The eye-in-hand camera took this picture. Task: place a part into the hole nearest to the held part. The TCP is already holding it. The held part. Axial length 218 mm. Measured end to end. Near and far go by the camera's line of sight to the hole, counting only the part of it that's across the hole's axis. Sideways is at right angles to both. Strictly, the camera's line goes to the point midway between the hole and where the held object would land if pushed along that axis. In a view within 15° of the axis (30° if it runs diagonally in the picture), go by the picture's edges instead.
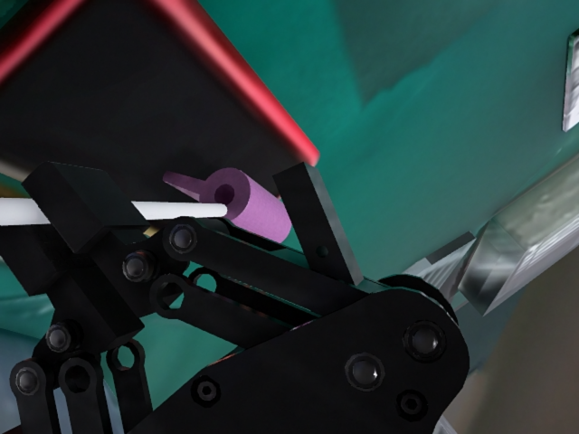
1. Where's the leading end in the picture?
(221, 210)

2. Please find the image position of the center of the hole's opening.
(224, 194)

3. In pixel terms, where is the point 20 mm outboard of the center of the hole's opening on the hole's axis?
(197, 177)

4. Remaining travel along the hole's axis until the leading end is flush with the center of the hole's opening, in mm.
2 mm

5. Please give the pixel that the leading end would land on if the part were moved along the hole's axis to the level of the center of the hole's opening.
(223, 211)

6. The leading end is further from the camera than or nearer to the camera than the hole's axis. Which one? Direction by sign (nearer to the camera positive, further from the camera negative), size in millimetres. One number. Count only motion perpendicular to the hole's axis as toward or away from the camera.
+4

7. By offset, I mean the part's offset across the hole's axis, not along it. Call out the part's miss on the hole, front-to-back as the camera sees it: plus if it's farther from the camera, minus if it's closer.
-4 mm

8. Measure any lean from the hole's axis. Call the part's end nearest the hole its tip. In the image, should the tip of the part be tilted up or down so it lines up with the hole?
down

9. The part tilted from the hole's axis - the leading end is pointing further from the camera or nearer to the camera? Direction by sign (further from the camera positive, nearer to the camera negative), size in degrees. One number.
+18
